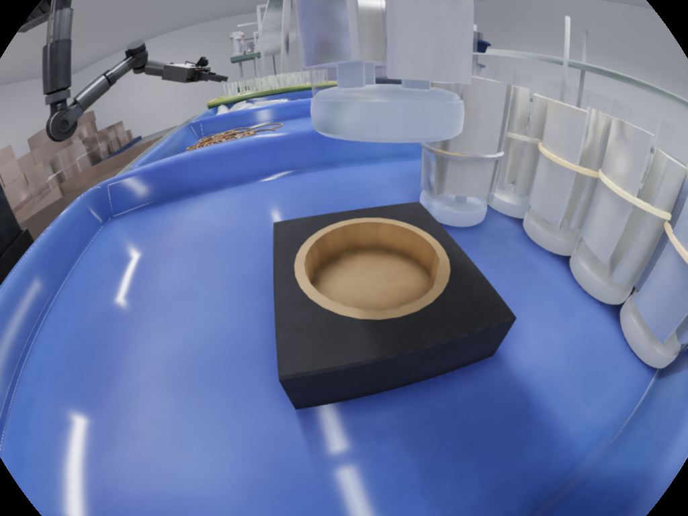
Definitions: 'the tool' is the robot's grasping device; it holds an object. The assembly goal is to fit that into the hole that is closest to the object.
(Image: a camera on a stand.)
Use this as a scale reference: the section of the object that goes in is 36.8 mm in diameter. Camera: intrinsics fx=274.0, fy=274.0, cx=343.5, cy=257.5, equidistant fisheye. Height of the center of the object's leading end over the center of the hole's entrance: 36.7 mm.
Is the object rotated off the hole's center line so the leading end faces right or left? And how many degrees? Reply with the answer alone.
right, 0.7 degrees
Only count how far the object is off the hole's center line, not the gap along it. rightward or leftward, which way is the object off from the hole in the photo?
rightward
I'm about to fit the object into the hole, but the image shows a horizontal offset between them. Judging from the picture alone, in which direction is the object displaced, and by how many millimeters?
Right, 3 mm.
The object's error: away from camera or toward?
Away from the camera.
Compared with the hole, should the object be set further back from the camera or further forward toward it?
Further forward
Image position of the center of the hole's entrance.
(372, 257)
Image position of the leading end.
(387, 126)
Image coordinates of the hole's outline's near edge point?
(368, 309)
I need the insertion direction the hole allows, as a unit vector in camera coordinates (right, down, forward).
[0.05, 0.78, 0.63]
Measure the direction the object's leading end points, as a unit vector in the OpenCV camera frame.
[0.06, 0.79, 0.62]
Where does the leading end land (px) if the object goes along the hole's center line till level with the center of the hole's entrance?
(384, 246)
